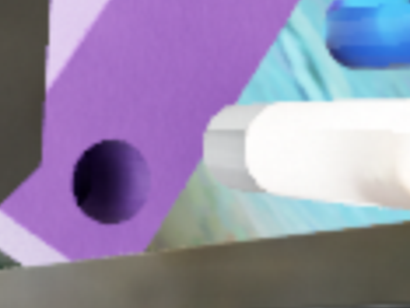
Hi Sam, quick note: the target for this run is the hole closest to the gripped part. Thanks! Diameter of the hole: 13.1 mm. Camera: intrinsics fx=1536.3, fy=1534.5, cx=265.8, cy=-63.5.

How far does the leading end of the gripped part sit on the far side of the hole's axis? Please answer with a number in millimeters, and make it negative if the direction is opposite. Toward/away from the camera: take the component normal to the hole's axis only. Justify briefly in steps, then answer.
Leading end at (236, 146), hole at (111, 181)
Gap along the axis ≈ 32.5 mm
Pushed straight in, it lands at (145, 145)
Its miss has a component of 31.8 px further from the camera
Scale that way ≈ 5.93 px/mm
Offset = 31.8 / 5.93 = 5.4 mm
=> 5.4
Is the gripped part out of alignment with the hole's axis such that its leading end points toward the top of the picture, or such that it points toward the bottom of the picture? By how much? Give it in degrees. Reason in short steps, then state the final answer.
Leading end at (236, 146)
30 mm back along its center line: (343, 151)
If it were straight, that would be at (344, 147)
The difference has a component of 4.1 px toward the bottom of the picture
At about 8.27 px/mm, that's 4.1 / 8.27 = 0.5 mm
Its rear end leans asin(0.5 / 30) = 1° that way, so its leading end points toward the top of the picture
=> up, 1 degree
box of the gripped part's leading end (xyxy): [198, 104, 272, 188]
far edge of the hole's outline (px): (151, 183)
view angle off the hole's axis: 22 degrees
